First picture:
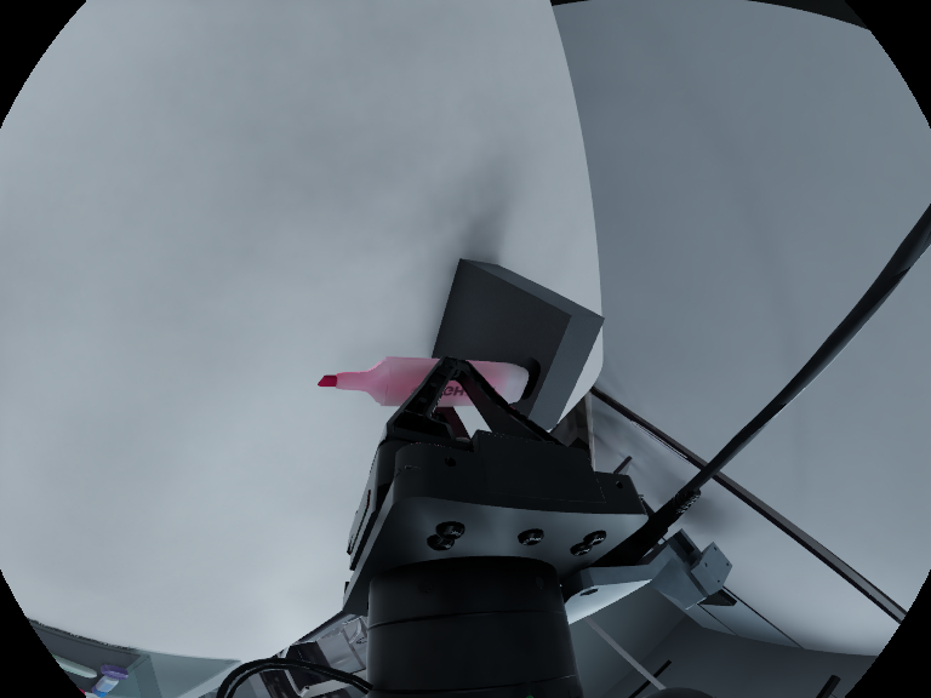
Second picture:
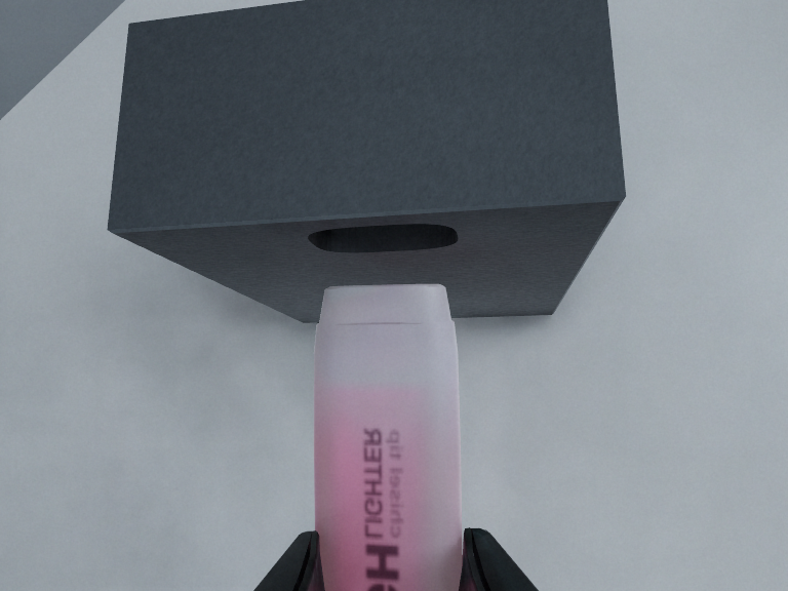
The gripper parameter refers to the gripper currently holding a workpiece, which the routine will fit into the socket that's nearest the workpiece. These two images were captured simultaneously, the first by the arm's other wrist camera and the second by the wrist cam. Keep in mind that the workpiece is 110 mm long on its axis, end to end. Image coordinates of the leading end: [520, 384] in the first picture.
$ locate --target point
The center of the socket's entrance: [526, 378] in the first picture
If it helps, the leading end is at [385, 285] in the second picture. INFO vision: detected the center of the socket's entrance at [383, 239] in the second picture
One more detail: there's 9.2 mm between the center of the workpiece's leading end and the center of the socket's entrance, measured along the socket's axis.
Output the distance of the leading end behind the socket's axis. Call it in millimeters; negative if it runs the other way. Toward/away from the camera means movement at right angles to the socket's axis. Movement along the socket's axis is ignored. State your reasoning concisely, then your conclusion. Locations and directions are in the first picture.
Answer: The first picture: leading end at [520, 384], socket at [526, 378]
The second picture: leading end at [385, 285], socket at [383, 239]
Let g be the gap along the axis, d the offset away from the first picture's camera, and s the offset downward in the first picture
s ≈ 3.0 mm
In the first picture it looks 4.2 mm out along the axis: 0.63 g + 0.77 d - 0.01 s = 4.2
In the second picture it looks 7.7 mm out along the axis: 0.95 g + 0.19 d - 0.23 s = 7.7
Solving: g = 9.2 mm, d = -2.1 mm
So: -2.1
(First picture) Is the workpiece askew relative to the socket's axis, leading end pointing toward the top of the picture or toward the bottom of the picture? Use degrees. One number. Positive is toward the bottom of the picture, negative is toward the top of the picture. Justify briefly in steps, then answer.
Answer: Leading end at [520, 384]
50 mm back along its center line: [442, 383]
If it were straight, that would be at [451, 396]
The difference has a component of 14.4 px toward the top of the picture
At about 2.09 px/mm, that's 14.4 / 2.09 = 6.9 mm
Its tail end leans asin(6.9 / 50) = 8° that way, so its leading end points toward the bottom of the picture
So: 8
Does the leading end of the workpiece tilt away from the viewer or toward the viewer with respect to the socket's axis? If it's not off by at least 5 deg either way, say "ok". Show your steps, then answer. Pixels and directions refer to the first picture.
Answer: Leading end at [520, 384]
50 mm back along its center line: [442, 383]
If it were straight, that would be at [451, 396]
The difference has a component of 8.7 px away from the viewer
At about 1.28 px/mm, that's 8.7 / 1.28 = 6.8 mm
Its tail end leans asin(6.8 / 50) = 8° that way, so its leading end points toward the viewer
So: toward
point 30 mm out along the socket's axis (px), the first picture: [491, 384]
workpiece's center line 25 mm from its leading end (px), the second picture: [387, 433]
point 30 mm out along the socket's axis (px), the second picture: [383, 411]
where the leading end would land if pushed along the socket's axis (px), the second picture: [385, 233]
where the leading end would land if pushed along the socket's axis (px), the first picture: [530, 382]
